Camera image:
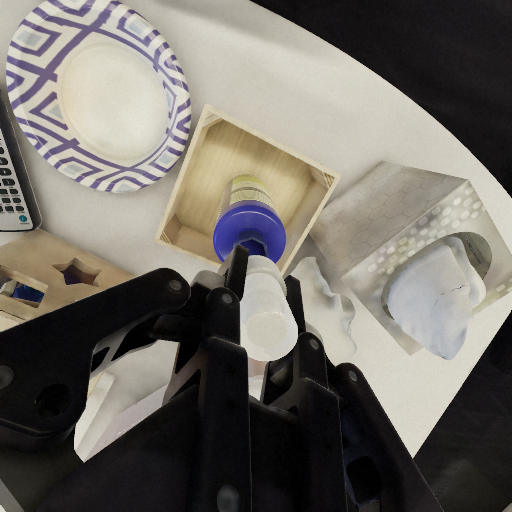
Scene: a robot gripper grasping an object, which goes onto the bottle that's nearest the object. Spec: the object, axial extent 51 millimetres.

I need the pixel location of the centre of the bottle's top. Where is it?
(250, 253)

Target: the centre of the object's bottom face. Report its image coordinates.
(254, 280)

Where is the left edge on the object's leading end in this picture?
(227, 283)

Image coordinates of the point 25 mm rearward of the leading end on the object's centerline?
(260, 302)

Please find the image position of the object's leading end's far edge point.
(256, 304)

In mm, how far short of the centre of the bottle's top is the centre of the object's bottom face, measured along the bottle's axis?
33.9 mm

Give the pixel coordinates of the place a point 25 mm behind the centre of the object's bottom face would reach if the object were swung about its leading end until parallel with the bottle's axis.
(257, 307)

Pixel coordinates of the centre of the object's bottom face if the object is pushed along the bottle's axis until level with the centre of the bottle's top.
(251, 253)

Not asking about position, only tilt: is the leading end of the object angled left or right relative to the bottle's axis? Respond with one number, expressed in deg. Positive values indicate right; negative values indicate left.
-3.4

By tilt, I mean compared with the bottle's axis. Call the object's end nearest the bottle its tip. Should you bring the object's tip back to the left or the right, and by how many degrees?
The right, 3.4°

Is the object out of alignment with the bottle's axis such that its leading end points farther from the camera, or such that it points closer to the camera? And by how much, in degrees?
5.5 degrees farther

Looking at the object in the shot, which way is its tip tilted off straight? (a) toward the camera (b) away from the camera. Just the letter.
b

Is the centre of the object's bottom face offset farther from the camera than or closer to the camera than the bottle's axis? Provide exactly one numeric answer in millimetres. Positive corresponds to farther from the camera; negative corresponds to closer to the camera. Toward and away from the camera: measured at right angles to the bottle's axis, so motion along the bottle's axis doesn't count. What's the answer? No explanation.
0.3
